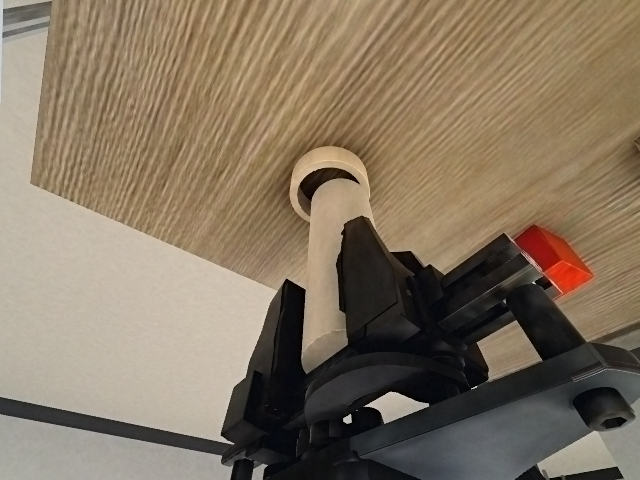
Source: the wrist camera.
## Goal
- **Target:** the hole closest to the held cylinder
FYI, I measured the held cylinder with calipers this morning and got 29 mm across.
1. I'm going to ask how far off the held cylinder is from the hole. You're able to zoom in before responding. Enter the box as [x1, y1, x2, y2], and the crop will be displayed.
[240, 150, 390, 300]
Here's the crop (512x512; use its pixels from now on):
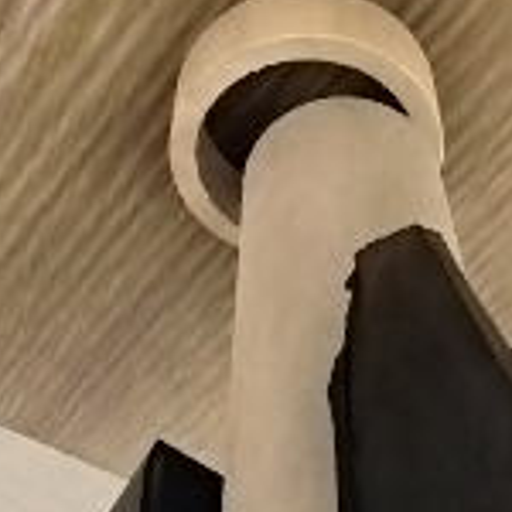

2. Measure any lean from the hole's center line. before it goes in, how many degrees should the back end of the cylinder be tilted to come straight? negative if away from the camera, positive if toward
-7°

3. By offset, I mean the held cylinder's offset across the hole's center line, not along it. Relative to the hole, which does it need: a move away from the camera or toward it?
toward

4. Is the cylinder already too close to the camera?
No

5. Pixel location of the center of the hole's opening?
(306, 158)

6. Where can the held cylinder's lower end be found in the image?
(341, 187)

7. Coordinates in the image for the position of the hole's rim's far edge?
(310, 245)

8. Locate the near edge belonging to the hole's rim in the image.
(301, 59)

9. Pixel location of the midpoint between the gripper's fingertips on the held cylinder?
(329, 408)

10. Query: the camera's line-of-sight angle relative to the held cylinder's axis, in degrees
29

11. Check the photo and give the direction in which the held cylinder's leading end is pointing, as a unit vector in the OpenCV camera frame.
[0.01, -0.57, 0.82]

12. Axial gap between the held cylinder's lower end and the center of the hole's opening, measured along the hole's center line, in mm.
2.9 mm

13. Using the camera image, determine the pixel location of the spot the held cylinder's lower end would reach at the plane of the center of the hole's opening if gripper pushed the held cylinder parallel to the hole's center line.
(340, 175)

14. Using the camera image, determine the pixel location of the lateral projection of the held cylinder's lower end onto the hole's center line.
(306, 170)
